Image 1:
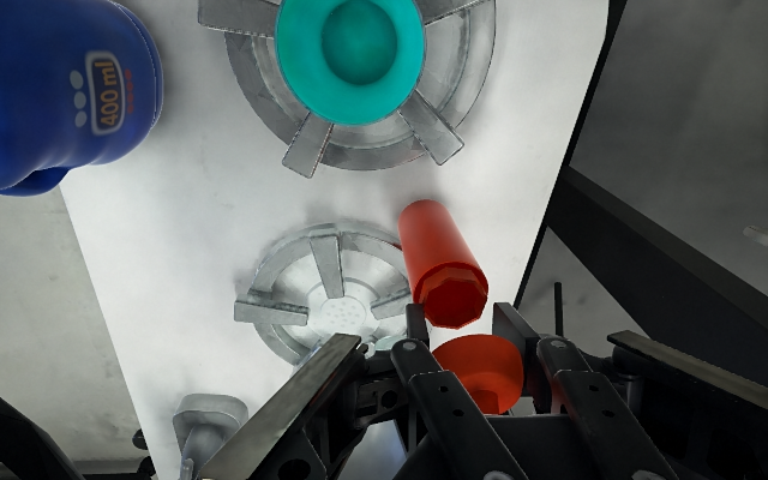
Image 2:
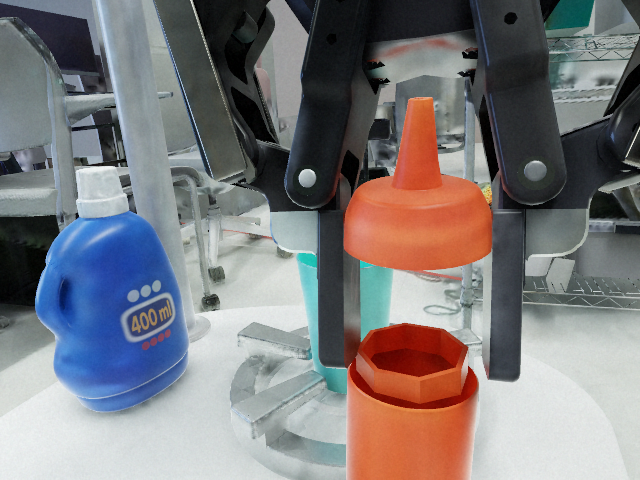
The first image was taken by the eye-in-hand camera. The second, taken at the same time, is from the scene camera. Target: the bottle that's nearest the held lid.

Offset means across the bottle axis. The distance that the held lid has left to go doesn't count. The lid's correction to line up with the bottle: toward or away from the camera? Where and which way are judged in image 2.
Away
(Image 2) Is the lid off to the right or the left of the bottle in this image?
The right
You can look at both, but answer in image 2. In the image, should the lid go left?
Yes
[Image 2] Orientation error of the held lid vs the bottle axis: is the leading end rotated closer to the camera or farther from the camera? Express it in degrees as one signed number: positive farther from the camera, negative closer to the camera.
6
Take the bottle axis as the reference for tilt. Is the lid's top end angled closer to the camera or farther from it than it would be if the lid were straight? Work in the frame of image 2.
It's angled closer to the camera.
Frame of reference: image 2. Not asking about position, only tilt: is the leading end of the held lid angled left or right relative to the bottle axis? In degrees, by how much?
right, 1 degree
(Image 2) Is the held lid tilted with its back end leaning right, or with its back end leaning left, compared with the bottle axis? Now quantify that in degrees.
left, 1 degree
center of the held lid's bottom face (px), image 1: (471, 365)
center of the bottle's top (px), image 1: (453, 304)
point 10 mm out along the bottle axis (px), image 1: (457, 320)
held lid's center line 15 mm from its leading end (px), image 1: (480, 404)
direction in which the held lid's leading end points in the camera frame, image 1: [-0.01, -0.57, 0.82]
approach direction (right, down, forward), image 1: [-0.01, -0.49, 0.87]
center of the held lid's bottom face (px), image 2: (415, 239)
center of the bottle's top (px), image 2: (411, 348)
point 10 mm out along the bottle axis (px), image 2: (411, 313)
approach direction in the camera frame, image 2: [0.06, 0.96, 0.28]
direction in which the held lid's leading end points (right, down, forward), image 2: [0.09, 0.92, 0.38]
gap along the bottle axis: 31.1 mm
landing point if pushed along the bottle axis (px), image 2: (415, 355)
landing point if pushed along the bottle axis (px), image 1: (455, 310)
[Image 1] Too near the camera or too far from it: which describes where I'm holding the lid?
Too far from it.
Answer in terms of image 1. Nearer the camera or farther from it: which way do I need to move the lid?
Nearer the camera.
